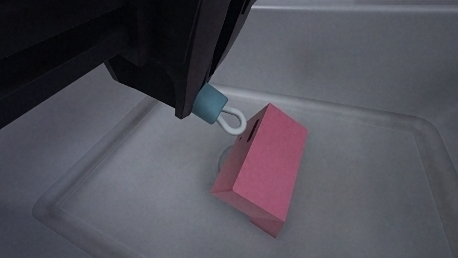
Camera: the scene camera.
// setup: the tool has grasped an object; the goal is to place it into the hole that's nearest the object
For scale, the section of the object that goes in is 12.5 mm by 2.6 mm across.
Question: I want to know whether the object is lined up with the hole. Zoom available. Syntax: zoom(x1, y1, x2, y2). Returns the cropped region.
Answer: zoom(180, 80, 280, 180)
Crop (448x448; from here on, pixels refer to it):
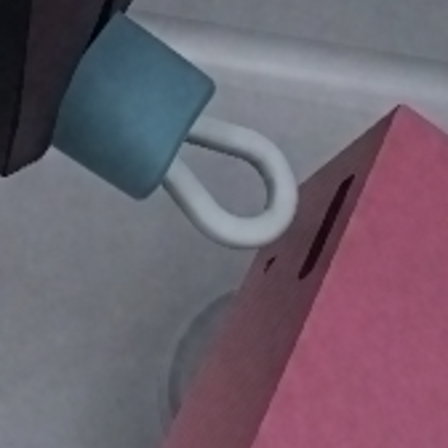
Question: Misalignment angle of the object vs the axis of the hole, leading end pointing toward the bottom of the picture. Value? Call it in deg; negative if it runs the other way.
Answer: 0
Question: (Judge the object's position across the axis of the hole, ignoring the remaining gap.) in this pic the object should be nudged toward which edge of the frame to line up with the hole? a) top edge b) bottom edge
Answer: a
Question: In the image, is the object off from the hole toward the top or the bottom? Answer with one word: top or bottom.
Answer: bottom
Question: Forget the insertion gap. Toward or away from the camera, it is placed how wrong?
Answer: Too much toward the camera
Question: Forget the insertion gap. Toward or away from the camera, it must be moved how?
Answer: Away from the camera
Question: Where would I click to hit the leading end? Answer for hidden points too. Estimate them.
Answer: (290, 222)
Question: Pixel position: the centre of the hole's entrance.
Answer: (326, 225)
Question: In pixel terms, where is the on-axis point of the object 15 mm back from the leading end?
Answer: (161, 133)
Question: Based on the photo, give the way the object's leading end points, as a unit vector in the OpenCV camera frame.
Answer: [0.82, 0.55, 0.17]
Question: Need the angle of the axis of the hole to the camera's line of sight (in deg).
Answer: 75 degrees
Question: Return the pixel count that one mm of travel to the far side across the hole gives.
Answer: 2.6
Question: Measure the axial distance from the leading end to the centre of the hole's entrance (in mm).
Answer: 4.2 mm
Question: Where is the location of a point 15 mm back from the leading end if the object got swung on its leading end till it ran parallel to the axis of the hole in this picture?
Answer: (160, 134)
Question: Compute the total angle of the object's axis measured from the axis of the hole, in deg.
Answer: 1 degree
